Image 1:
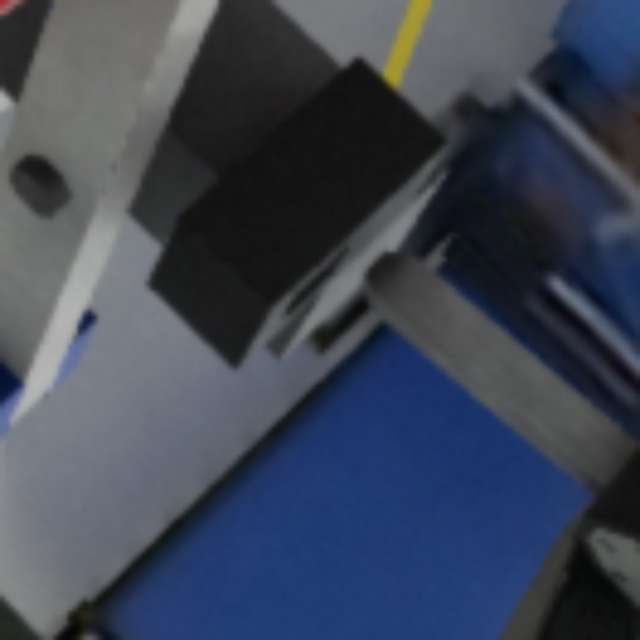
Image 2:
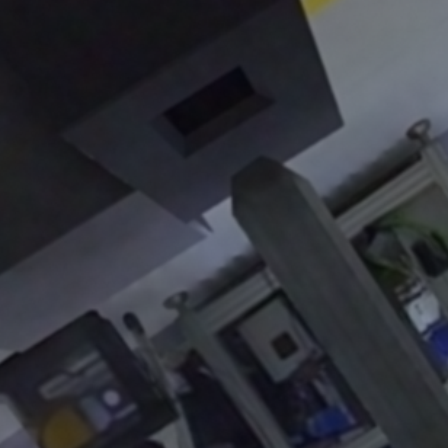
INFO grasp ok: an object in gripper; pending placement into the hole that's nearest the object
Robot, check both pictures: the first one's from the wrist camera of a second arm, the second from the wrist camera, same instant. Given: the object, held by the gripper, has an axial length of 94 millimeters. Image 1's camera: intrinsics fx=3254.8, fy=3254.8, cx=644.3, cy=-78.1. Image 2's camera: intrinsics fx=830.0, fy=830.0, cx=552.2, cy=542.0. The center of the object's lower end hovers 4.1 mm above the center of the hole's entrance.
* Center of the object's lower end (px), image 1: (372, 265)
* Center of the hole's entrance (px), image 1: (315, 283)
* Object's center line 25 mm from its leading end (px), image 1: (494, 368)
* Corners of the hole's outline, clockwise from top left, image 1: (297, 293), (350, 243), (332, 273), (279, 322)
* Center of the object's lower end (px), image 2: (252, 168)
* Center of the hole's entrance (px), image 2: (216, 111)
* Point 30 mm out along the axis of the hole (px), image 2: (363, 337)
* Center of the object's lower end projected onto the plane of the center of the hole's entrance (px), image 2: (232, 138)
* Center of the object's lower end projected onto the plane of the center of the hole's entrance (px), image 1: (353, 247)
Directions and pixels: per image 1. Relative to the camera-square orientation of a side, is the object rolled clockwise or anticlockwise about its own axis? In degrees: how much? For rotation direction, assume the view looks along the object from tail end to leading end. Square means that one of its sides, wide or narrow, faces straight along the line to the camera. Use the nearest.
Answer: Hard to tell from this view: probably between 35 deg clockwise and 5 deg anticlockwise. A closer look or another angle would help.
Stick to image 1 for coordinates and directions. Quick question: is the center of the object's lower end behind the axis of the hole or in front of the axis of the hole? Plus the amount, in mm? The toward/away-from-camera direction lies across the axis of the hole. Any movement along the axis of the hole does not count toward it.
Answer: 4.2 mm behind
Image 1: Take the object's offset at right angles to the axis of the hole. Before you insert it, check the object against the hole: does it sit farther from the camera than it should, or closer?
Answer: Farther
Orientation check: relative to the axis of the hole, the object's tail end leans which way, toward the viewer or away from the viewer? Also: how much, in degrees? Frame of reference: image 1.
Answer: 1 deg away
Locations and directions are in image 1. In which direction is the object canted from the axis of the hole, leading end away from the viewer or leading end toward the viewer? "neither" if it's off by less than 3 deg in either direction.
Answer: neither
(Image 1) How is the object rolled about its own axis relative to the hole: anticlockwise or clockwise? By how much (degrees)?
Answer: 12 deg anticlockwise
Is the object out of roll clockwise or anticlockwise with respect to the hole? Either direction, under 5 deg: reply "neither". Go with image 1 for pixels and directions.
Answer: Anticlockwise
